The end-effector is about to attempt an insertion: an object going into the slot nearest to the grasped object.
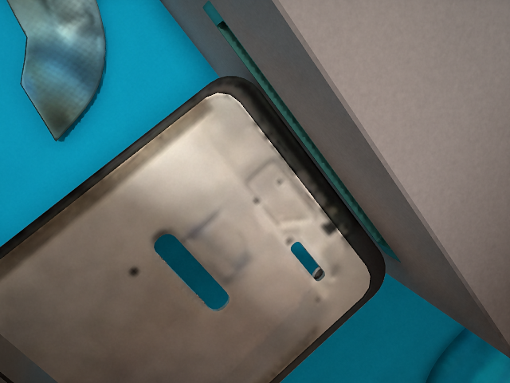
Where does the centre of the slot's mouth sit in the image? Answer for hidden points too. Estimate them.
(311, 147)
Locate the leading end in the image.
(319, 174)
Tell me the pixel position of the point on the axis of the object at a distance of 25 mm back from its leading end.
(249, 236)
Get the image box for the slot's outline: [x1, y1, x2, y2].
[216, 20, 392, 250]
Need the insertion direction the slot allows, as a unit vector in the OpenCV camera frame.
[0.75, -0.66, 0.07]
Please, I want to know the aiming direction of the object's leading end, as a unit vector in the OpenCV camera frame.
[0.75, -0.65, 0.14]
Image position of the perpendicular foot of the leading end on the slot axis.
(306, 151)
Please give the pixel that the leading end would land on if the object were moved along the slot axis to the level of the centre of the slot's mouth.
(323, 170)
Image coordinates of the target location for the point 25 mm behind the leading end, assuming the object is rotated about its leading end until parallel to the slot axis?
(249, 237)
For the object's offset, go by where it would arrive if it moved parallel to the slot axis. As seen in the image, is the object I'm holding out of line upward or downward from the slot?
downward
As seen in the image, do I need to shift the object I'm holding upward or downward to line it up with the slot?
upward
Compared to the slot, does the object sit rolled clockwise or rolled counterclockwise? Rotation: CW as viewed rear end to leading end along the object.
Counterclockwise
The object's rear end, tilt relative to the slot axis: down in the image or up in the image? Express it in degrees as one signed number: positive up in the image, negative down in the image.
0
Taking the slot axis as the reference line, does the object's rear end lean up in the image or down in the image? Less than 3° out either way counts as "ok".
ok
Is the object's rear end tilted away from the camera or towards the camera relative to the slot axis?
Towards
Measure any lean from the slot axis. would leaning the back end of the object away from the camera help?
yes
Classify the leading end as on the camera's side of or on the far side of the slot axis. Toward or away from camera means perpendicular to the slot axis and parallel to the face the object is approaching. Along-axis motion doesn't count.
Far side
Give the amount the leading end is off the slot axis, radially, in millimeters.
9.6
